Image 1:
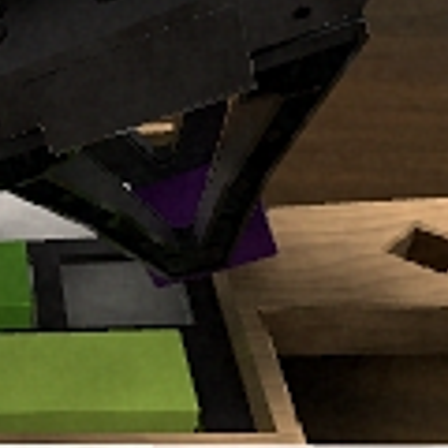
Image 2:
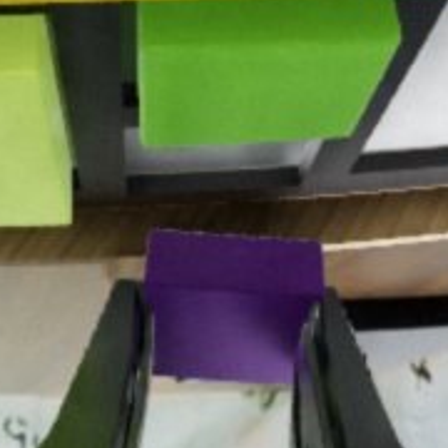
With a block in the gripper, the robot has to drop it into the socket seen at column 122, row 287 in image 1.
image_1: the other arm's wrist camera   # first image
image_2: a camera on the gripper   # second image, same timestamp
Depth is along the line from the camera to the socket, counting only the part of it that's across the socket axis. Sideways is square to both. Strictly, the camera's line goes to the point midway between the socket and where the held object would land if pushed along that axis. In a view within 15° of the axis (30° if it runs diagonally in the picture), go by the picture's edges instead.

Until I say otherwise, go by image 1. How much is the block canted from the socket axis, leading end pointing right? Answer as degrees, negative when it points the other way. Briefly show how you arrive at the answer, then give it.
Leading end at [206, 233]
10 mm back along its center line: [195, 208]
If it were straight, that would be at [212, 200]
The difference has a component of 16.4 px left
At about 4.62 px/mm, that's 16.4 / 4.62 = 3.5 mm
Its back end leans asin(3.5 / 10) = 20° that way, so its leading end points right
So: 20
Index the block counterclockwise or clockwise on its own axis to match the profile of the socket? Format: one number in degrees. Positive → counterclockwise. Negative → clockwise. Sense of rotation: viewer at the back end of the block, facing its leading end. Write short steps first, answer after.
Across its leading end, its midline runs from [148, 251] to [267, 214]
Matched to the socket, that would run from [148, 252] to [267, 213]
So it's rolled about 1° clockwise
So: 1
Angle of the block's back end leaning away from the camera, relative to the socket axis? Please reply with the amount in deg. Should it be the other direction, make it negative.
-14
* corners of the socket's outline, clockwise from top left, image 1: [57, 254], [175, 249], [195, 323], [68, 327]
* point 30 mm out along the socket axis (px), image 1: [136, 194]
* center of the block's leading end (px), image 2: [228, 284]
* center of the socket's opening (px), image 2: [221, 160]
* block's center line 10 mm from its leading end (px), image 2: [226, 334]
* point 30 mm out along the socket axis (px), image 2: [238, 353]
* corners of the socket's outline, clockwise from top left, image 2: [122, 128], [334, 117], [301, 185], [125, 195]
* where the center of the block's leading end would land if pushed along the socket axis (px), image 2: [220, 195]
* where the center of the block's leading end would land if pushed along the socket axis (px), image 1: [195, 281]
